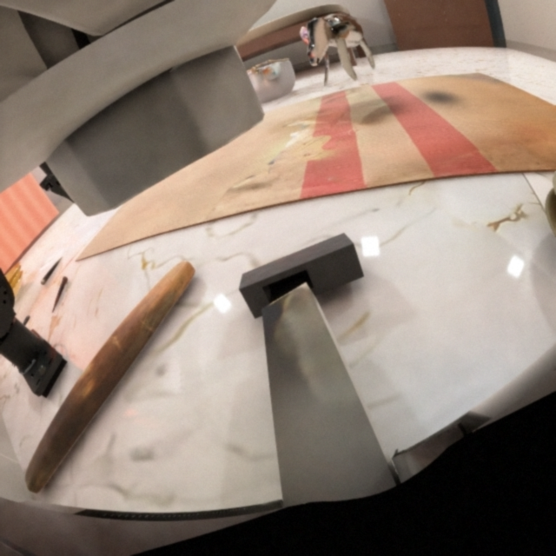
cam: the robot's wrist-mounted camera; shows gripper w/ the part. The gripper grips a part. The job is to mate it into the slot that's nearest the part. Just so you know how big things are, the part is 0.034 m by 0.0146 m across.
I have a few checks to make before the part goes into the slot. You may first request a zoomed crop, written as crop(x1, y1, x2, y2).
crop(150, 220, 420, 490)
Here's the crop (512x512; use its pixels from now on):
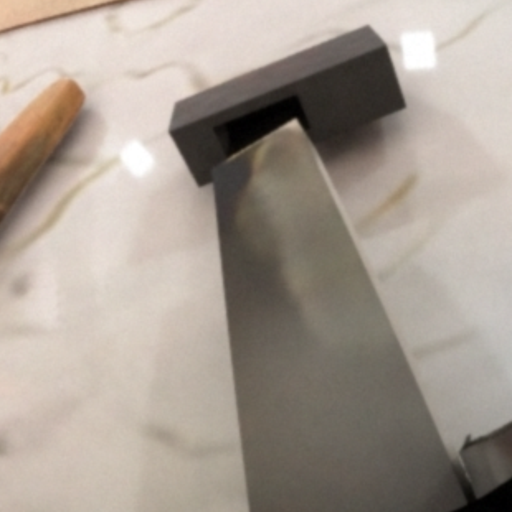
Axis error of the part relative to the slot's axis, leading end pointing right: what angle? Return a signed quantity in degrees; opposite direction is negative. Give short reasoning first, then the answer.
Leading end at [263, 158]
50 mm back along its center line: [288, 244]
If it were straight, that would be at [273, 249]
The difference has a component of 15.4 px right
At about 3.75 px/mm, that's 15.4 / 3.75 = 4.1 mm
Its back end leans asin(4.1 / 50) = 5° that way, so its leading end points left
Final answer: -5
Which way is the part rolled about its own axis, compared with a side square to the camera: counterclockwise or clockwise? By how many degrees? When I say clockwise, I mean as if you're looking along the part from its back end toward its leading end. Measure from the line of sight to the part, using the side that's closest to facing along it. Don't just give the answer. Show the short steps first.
Across its leading end, its midline runs from [222, 183] to [305, 133]
Square to the camera, that would run from [216, 172] to [310, 145]
So it's rolled about 17° counterclockwise
Final answer: 17° counterclockwise
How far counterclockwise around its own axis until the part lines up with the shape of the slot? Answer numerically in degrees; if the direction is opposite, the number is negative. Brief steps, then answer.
Across its leading end, its midline runs from [222, 183] to [305, 133]
Matched to the slot, that would run from [219, 177] to [308, 139]
So it's rolled about 9° counterclockwise
Final answer: -9
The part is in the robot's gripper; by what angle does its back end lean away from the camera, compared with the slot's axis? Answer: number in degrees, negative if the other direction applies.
-1
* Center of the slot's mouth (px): [261, 128]
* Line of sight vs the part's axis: 29°
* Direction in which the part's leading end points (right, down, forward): [-0.10, -0.38, 0.92]
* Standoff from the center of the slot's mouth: 23.9 mm
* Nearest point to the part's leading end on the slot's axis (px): [265, 158]
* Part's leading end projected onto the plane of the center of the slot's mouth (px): [260, 128]
